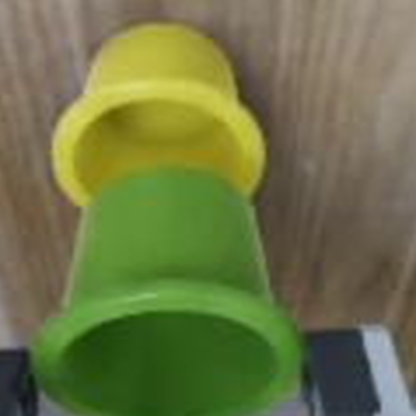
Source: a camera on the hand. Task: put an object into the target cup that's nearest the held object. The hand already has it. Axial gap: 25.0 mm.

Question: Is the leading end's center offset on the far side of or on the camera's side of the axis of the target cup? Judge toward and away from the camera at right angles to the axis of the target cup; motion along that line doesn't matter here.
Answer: Camera's side

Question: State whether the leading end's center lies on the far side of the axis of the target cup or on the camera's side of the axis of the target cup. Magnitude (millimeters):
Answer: 6 mm to the camera's side
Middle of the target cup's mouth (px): x=159, y=167
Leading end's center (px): x=169, y=226
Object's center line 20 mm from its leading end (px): x=169, y=300
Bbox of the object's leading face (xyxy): [81, 163, 254, 278]
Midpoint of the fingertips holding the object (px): x=168, y=348
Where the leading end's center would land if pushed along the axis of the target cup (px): x=170, y=151
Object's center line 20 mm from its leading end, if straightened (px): x=167, y=300
